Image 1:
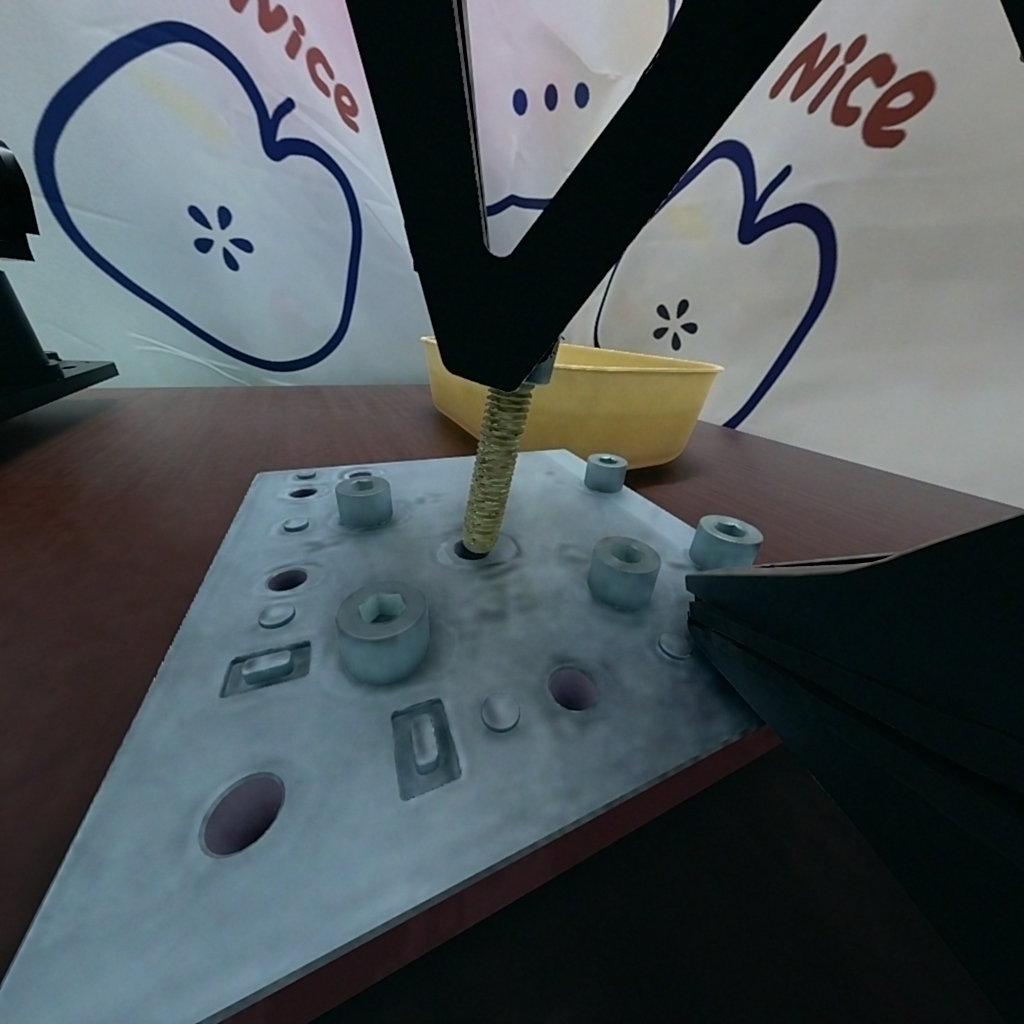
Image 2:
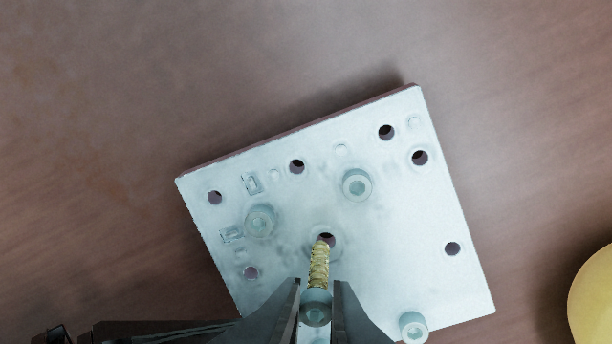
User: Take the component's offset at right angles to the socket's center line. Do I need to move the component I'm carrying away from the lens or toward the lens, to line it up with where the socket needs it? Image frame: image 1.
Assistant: I need to move it away from the lens.

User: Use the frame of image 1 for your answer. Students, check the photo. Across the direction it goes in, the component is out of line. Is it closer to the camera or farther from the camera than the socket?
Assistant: Closer

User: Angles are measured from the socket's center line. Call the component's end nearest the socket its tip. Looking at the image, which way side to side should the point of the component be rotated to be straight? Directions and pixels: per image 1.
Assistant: Right

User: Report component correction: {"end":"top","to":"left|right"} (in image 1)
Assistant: {"end":"top","to":"left"}

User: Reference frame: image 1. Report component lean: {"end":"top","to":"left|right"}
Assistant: {"end":"top","to":"right"}

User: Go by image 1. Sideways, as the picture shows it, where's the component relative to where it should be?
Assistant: Too far right
